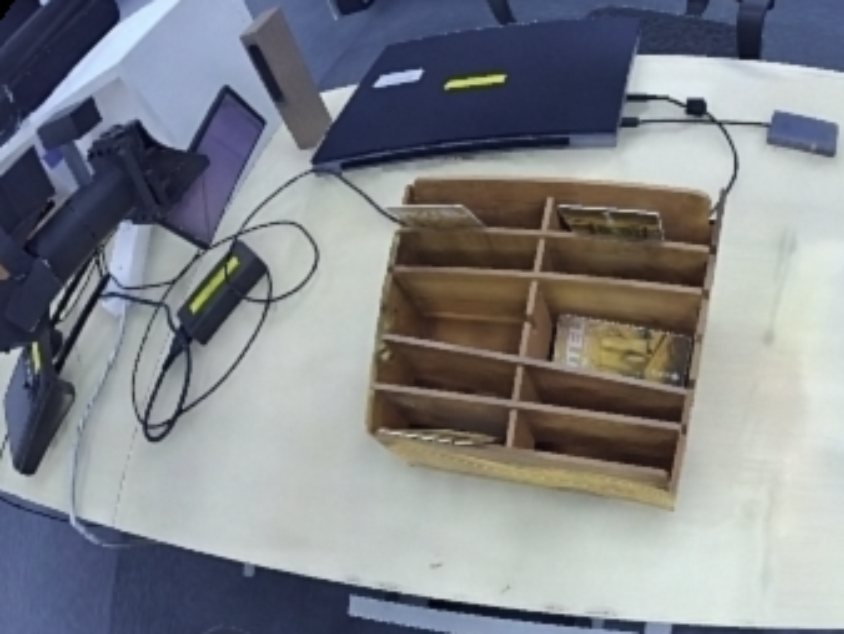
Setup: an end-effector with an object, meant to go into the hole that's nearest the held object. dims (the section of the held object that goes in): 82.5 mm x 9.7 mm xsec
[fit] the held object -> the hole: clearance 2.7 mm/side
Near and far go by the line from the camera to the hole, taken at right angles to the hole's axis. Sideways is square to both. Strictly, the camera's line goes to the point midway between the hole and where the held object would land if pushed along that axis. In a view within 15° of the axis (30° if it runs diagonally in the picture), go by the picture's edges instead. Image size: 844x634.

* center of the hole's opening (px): (266, 74)
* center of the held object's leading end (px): (246, 103)
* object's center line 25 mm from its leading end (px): (235, 122)
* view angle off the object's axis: 66°
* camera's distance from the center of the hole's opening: 71.7 cm
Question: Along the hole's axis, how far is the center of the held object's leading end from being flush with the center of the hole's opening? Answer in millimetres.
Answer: Unclear from this far: about 24 to 97 mm. A closer look would settle it.
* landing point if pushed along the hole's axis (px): (261, 83)
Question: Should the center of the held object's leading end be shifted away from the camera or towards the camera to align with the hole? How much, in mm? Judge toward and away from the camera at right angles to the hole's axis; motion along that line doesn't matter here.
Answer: Unclear from this view: somewhere between 21.0 mm towards and 5.0 mm towards. I'd look again from closer, or from another side.
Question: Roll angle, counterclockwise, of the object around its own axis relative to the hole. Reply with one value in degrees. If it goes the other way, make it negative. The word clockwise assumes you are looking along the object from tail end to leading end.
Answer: 2
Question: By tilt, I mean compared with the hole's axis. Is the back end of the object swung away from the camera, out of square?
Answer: Yes
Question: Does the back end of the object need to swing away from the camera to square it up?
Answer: No
